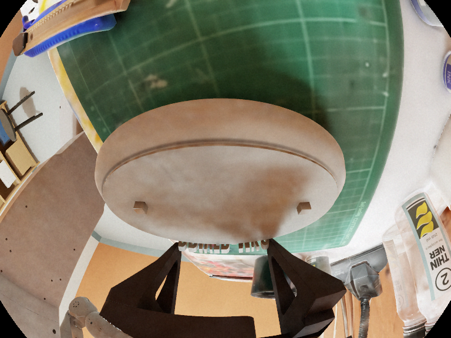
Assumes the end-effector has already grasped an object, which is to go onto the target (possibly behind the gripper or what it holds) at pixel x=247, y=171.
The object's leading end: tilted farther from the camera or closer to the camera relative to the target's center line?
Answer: Closer
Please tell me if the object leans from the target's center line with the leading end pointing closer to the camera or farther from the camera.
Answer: Closer
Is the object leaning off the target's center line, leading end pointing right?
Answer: No
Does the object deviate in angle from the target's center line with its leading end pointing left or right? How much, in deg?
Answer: Left, 9.6°
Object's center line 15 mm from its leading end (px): (219, 217)
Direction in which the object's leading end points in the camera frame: [-0.02, -0.75, 0.67]
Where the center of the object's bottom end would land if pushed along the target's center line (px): (225, 166)
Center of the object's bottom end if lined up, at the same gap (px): (245, 200)
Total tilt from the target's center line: 11.4°
